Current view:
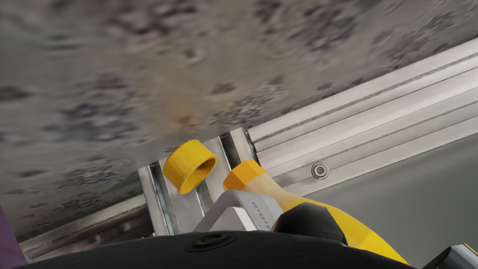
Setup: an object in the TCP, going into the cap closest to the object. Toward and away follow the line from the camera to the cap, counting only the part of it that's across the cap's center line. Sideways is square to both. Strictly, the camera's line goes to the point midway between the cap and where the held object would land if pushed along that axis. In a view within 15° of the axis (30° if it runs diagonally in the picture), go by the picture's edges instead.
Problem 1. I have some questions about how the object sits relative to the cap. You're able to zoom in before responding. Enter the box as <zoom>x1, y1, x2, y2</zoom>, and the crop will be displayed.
<zoom>150, 110, 260, 220</zoom>
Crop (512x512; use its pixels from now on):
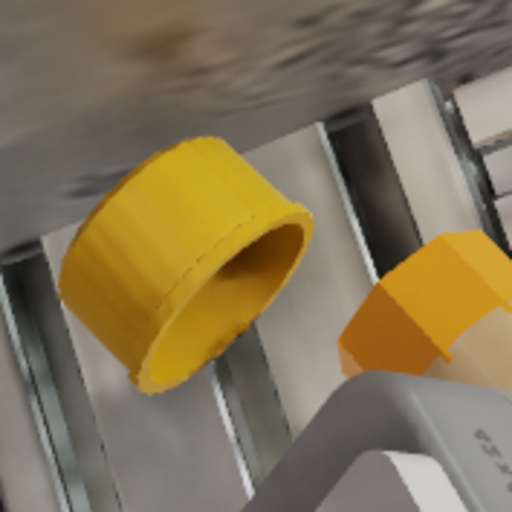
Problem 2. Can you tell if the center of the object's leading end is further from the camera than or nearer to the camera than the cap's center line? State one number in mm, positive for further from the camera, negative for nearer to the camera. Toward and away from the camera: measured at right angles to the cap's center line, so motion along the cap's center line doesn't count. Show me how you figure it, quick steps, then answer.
Leading end at (410, 300), cap at (229, 303)
Gap along the axis ≈ 16.8 mm
Pushed straight in, it lands at (324, 219)
Its miss has a component of 12.0 px further from the camera
Scale that way ≈ 2.01 px/mm
Offset = 12.0 / 2.01 = 6.0 mm
Answer: 6.0
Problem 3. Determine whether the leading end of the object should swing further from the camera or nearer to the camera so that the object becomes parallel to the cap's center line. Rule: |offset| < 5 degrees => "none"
Nearer
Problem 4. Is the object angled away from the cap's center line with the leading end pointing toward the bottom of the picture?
No
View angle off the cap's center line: 74 degrees
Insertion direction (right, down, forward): [-0.72, -0.63, 0.27]
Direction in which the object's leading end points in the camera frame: [-0.64, -0.64, 0.43]
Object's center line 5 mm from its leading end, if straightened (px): (437, 324)
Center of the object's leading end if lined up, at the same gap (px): (316, 389)
